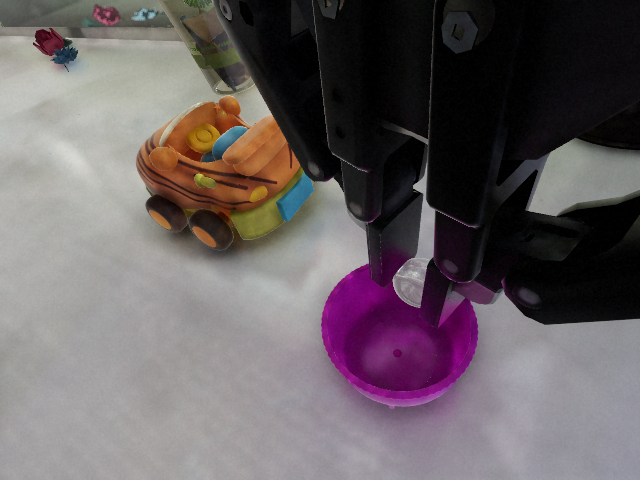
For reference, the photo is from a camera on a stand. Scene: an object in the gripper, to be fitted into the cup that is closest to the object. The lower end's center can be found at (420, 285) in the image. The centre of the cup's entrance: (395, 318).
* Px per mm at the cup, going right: 2.6
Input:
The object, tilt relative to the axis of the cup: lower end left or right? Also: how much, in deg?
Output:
Left, 2°
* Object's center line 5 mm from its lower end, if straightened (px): (420, 278)
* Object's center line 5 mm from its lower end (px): (421, 278)
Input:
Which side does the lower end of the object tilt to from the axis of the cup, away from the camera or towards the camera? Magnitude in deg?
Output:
Away, 3°
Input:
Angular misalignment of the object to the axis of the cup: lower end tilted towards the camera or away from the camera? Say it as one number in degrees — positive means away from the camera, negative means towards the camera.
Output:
3
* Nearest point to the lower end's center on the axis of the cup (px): (395, 311)
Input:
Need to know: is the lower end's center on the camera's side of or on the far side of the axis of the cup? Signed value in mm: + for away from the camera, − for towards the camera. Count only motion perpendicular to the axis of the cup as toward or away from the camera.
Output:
12.2
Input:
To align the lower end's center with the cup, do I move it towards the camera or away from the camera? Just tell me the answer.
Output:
Towards
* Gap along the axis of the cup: 5.0 mm
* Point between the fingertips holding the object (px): (418, 285)
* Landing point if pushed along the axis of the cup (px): (420, 292)
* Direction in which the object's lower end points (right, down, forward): [0.15, 0.61, 0.77]
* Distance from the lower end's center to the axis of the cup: 15.4 mm
